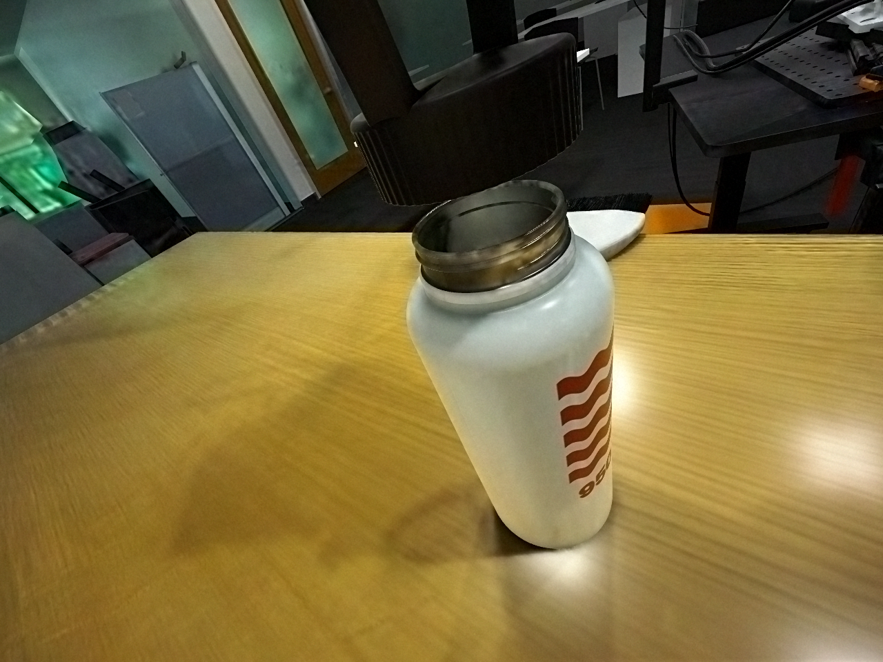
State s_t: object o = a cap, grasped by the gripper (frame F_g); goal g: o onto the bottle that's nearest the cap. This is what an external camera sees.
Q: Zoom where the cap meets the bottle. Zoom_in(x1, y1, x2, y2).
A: zoom_in(350, 0, 710, 360)
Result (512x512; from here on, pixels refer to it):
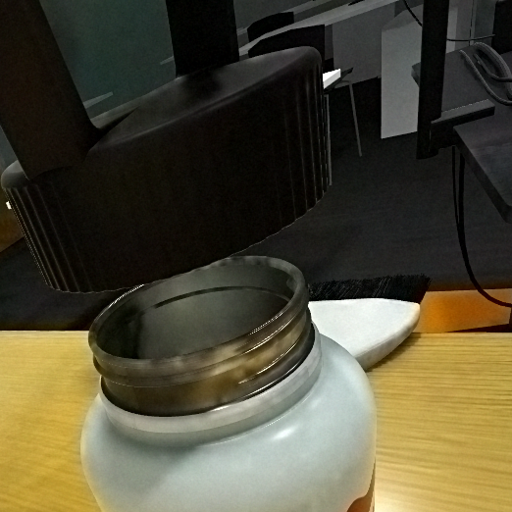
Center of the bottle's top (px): (189, 302)
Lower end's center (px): (176, 226)
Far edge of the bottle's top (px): (181, 266)
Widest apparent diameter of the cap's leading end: 301 px
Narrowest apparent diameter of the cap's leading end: 80 px
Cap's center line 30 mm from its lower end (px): (136, 71)
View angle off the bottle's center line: 67.6°
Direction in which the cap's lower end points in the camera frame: [0.32, 0.73, 0.60]
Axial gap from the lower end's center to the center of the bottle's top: 20.5 mm
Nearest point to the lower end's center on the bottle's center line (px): (170, 223)
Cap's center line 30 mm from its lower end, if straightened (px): (139, 70)
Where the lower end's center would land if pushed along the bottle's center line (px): (195, 306)

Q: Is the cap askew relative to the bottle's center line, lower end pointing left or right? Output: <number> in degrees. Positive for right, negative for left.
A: +1.1

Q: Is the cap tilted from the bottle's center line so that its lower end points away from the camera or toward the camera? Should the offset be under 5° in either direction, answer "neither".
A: neither

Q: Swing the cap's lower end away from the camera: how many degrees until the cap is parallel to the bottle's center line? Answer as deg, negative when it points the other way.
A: +0.5

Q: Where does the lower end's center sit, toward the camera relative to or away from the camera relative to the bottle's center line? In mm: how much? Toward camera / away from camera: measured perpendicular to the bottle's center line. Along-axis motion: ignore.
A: Toward, 3.7 mm

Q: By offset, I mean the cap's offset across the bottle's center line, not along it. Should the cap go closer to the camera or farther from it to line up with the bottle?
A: Farther
